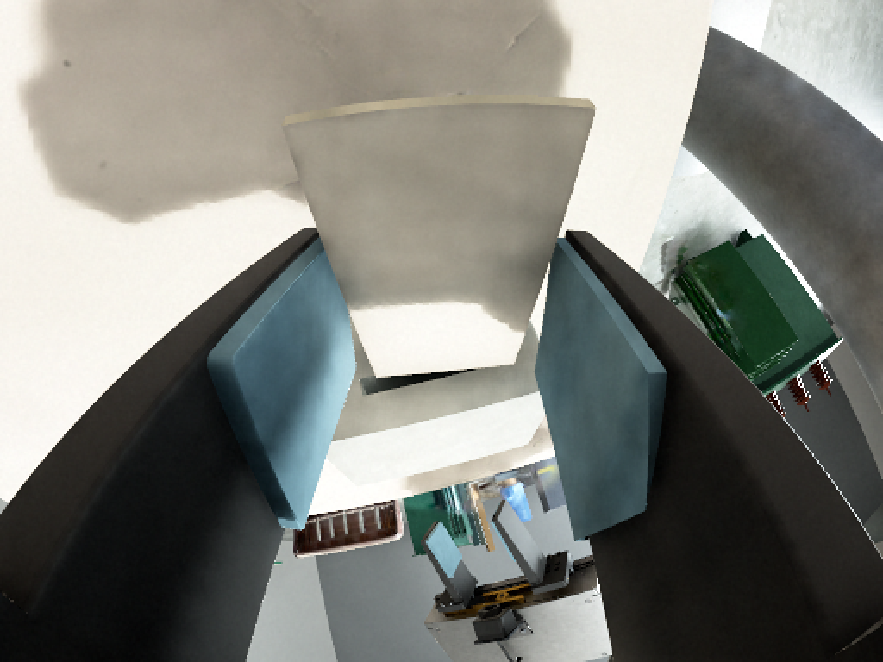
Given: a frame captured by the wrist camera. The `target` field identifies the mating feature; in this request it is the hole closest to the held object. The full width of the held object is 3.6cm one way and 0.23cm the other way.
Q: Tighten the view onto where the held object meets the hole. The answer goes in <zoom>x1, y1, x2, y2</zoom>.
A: <zoom>130, 0, 640, 510</zoom>
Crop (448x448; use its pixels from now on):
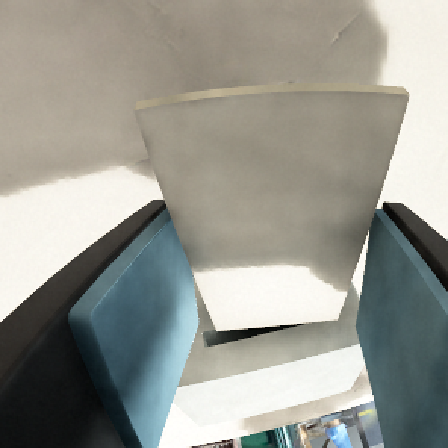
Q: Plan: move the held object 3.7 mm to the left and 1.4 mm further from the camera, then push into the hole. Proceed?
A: Not yet. Tilt the held object's back end 5 deg further from the camera, pivoting on its leading end. Roll it 9 deg anticlockwise, as seen from its back end. Then make that move, and slide it straight in.
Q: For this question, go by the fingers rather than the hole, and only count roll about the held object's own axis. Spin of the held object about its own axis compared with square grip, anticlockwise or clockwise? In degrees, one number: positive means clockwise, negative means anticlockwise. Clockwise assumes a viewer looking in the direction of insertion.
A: -7
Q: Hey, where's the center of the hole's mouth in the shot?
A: [265, 326]
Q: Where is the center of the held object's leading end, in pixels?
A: [277, 322]
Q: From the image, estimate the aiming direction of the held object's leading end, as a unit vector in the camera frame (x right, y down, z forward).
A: [0.01, 0.48, 0.88]
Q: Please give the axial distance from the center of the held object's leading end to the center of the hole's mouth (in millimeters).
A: 4.5 mm
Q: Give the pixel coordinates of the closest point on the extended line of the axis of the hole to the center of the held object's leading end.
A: [264, 318]
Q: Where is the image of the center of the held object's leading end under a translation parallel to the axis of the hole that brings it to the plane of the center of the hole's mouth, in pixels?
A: [277, 329]
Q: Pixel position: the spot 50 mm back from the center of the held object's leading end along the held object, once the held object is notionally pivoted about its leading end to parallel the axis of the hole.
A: [273, 186]
